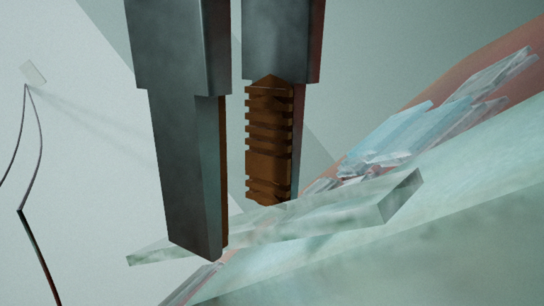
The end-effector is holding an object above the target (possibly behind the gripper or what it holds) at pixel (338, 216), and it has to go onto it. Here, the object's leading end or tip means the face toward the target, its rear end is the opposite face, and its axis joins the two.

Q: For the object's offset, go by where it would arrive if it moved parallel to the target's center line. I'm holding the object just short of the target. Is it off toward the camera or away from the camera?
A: It's off toward the camera.
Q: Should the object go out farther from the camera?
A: Yes
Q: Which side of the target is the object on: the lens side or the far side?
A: the lens side
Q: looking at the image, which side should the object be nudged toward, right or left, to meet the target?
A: right
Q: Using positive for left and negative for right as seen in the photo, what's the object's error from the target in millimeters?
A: +25.4 mm
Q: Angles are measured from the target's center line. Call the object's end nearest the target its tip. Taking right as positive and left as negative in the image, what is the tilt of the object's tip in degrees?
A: -17.5°
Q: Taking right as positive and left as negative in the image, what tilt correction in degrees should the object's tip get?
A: 17.5°
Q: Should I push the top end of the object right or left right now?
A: Left
